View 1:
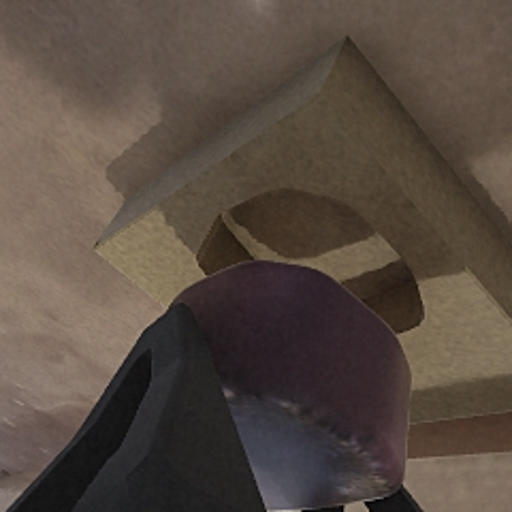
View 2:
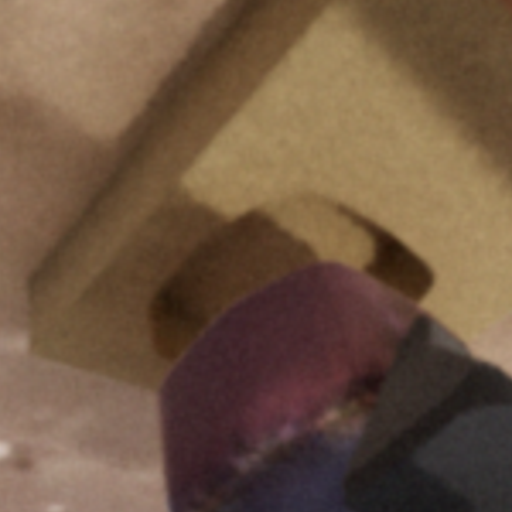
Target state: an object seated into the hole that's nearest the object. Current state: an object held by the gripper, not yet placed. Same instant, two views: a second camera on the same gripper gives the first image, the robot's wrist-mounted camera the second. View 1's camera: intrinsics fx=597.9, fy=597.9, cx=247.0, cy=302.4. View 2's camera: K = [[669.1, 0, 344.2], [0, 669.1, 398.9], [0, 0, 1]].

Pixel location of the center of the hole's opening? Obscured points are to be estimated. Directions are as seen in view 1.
(303, 285)
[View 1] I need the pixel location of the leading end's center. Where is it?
(282, 344)
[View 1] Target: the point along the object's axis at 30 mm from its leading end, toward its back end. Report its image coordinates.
(259, 442)
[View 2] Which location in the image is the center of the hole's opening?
(296, 307)
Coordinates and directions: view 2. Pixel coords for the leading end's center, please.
(316, 377)
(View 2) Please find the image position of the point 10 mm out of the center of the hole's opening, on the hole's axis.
(305, 337)
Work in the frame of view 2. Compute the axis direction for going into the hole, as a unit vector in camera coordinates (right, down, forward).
[-0.27, -0.80, 0.53]
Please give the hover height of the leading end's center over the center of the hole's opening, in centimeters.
2.26 cm
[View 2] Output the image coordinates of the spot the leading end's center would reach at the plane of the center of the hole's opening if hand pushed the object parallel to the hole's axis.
(294, 307)
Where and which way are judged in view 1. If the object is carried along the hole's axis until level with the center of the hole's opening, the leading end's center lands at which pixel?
(304, 284)
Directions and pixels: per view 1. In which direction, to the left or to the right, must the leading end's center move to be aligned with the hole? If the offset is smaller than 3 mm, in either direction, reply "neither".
neither
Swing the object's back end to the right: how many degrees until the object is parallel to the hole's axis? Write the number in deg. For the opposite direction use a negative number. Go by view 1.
-7
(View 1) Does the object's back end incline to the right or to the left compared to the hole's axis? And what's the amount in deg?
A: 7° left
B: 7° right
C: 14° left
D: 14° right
B
